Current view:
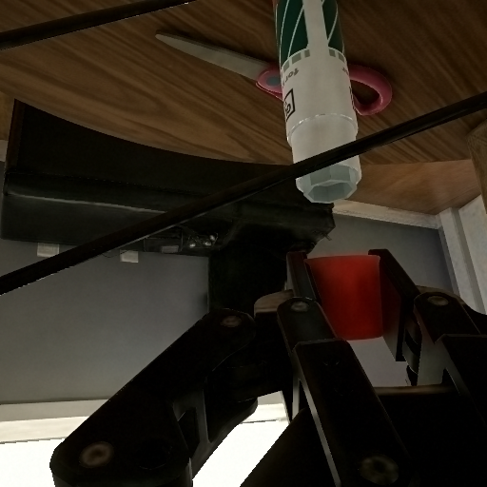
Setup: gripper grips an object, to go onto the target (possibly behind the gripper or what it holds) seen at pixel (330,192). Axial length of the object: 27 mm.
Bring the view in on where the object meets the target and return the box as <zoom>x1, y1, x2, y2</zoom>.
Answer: <zoom>227, 180, 487, 440</zoom>
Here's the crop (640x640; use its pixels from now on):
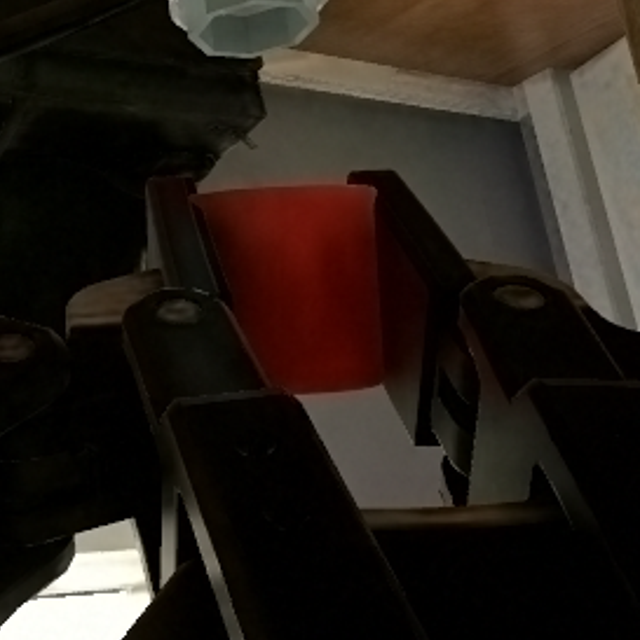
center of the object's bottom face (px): (277, 193)
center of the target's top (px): (253, 30)
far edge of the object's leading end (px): (279, 199)
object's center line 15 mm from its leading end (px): (284, 301)
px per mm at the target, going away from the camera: 3.0
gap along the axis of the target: 25 mm
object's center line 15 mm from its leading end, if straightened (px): (291, 298)

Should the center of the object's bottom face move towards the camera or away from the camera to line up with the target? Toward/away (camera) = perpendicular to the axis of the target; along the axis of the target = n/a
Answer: towards

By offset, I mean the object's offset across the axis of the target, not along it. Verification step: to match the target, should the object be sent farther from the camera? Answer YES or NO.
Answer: NO

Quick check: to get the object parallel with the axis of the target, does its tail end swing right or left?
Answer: right

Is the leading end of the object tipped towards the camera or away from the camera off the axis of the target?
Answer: towards
